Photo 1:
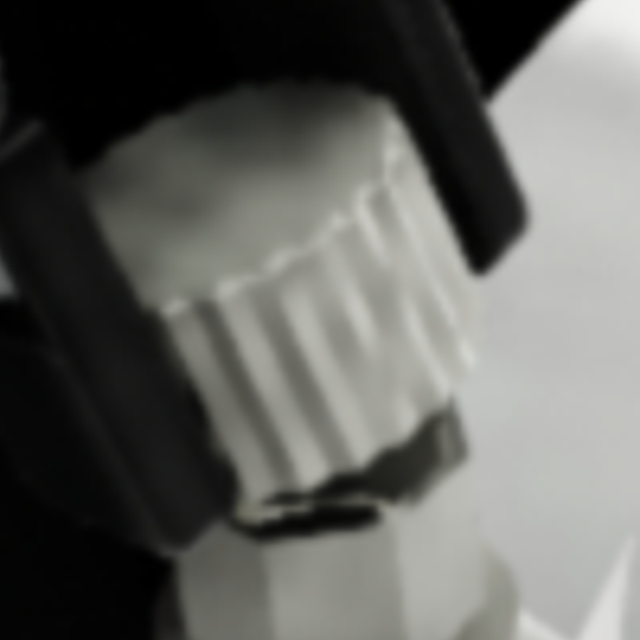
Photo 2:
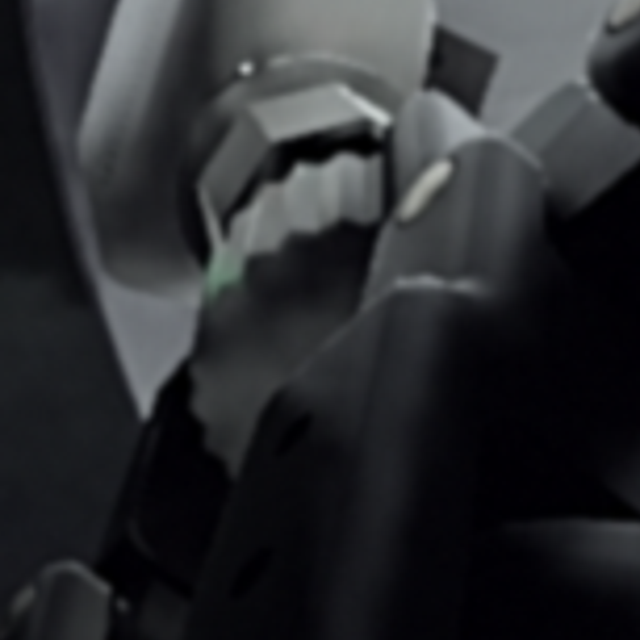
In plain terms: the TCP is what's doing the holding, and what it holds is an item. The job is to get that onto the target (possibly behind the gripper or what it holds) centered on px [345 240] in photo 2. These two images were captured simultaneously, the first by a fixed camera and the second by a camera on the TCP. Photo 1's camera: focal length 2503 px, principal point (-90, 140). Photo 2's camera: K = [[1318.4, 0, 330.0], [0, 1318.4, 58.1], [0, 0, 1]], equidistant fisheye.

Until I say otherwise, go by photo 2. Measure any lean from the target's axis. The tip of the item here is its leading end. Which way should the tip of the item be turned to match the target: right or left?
Left

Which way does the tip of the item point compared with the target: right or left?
Right

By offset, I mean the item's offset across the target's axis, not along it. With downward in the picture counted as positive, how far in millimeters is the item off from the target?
+3.9 mm
